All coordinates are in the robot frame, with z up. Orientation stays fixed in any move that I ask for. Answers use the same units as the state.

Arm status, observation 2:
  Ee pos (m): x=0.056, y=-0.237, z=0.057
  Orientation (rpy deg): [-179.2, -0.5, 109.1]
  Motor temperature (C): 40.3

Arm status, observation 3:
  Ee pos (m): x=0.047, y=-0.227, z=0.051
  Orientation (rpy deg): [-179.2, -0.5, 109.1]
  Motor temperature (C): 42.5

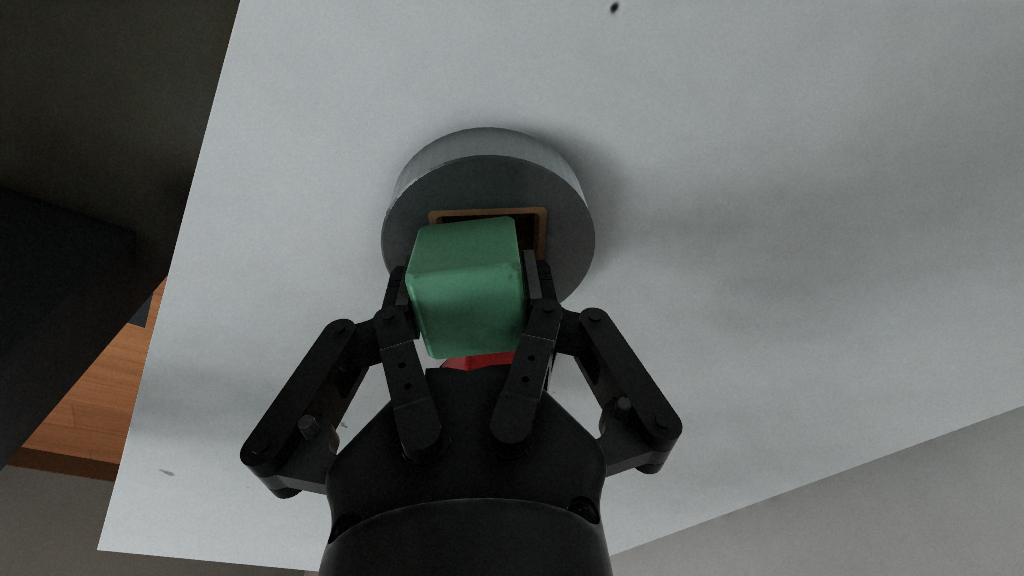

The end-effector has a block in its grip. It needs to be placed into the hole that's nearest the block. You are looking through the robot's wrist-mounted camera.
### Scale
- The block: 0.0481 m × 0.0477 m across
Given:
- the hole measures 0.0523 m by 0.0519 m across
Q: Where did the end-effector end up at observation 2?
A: x=0.056, y=-0.237, z=0.057

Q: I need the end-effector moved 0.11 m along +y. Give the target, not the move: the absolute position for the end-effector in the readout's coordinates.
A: x=0.047, y=-0.117, z=0.051

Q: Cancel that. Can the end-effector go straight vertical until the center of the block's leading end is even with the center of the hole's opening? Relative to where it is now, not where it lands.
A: x=0.000, y=0.000, z=-0.004

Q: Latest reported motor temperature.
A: 42.5 C
